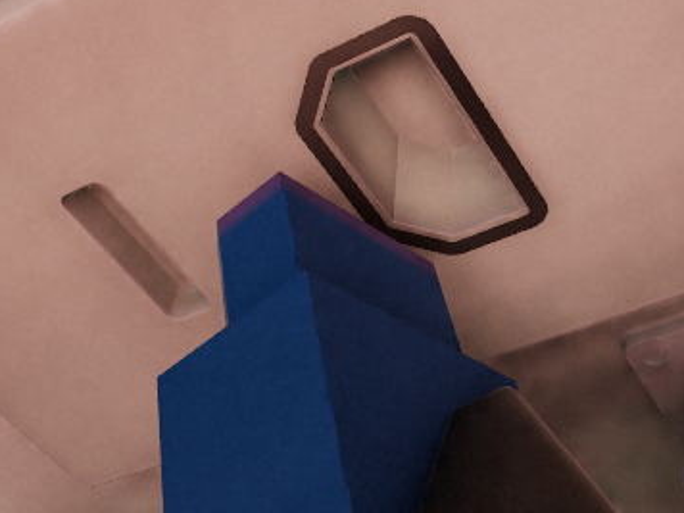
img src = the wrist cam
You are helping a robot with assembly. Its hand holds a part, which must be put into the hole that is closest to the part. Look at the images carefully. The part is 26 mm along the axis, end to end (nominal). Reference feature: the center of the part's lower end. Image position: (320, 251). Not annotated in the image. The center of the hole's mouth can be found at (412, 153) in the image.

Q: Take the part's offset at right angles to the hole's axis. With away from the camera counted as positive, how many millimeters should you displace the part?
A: -1.5 mm
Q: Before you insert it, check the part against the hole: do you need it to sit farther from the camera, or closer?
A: Closer
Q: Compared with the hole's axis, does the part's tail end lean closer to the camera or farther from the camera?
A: farther
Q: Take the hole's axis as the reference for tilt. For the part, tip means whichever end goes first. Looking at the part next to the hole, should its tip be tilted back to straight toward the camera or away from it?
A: Its tip should be tilted back away from the camera.
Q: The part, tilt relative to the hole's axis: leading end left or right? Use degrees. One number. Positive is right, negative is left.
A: -16
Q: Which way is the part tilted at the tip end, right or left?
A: Left
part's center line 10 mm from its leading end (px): (347, 376)
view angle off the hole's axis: 38 degrees
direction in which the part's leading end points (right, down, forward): [-0.19, -0.63, 0.75]
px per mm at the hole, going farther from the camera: 10.0
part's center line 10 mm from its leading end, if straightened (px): (303, 365)
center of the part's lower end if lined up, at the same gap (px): (408, 244)
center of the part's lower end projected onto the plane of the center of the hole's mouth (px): (334, 160)
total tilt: 18 degrees
